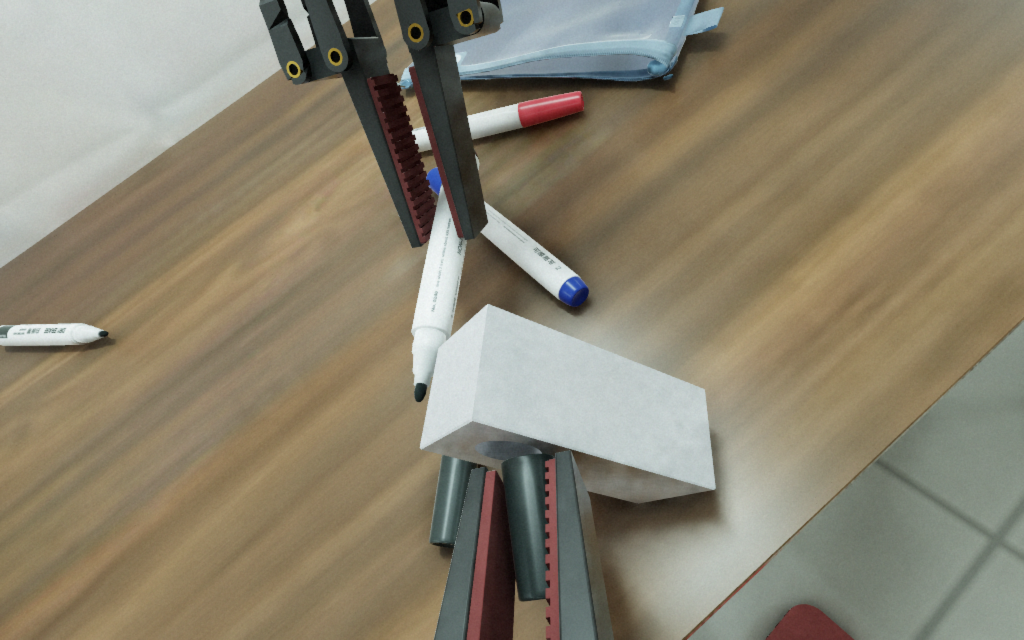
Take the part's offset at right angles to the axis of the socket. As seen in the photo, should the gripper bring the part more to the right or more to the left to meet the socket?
It should bring it more to the left.
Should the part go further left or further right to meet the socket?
left
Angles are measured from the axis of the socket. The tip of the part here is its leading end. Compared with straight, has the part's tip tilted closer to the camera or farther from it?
Closer to the camera.
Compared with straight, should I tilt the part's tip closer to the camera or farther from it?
Farther from the camera.
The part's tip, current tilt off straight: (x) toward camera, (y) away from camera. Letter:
x
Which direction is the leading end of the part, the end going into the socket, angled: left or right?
left
